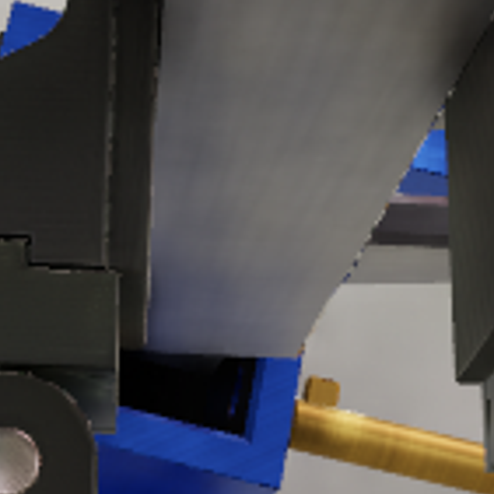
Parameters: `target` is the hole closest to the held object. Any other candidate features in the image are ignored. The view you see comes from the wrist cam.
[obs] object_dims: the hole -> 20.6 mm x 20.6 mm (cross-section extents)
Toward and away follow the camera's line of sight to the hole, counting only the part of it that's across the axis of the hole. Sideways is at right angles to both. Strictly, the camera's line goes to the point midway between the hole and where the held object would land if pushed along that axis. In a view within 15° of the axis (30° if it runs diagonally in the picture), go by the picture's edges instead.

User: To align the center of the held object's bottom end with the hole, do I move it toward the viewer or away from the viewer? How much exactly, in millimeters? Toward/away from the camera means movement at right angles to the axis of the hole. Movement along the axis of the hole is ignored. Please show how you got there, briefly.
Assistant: Leading end at (221, 274), hole at (184, 342)
Gap along the axis ≈ 21.9 mm
Pushed straight in, it lands at (191, 325)
Its miss has a component of 18.4 px away from the viewer
Scale that way ≈ 7.15 px/mm
Offset = 18.4 / 7.15 = 2.6 mm
So: toward, 2.6 mm

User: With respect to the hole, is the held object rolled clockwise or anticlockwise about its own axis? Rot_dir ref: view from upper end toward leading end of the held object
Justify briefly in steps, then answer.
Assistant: Across its leading end, its midline runs from (141, 270) to (302, 278)
Matched to the hole, that would run from (143, 257) to (301, 292)
So it's rolled about 10° anticlockwise
So: anticlockwise

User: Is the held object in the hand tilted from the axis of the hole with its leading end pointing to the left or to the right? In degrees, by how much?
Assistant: right, 3°

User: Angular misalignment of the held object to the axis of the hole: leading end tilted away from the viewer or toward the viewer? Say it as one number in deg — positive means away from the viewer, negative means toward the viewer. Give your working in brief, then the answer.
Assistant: If it were straight, the held object would be seen about 21° from end-on
It's seen about 11° from end-on
Its upper end leans 21 - 11 = 10° toward the viewer, so its leading end points away from the viewer
So: 10
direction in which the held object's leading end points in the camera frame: [0.02, 0.35, 0.94]
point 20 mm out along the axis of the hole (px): (211, 297)
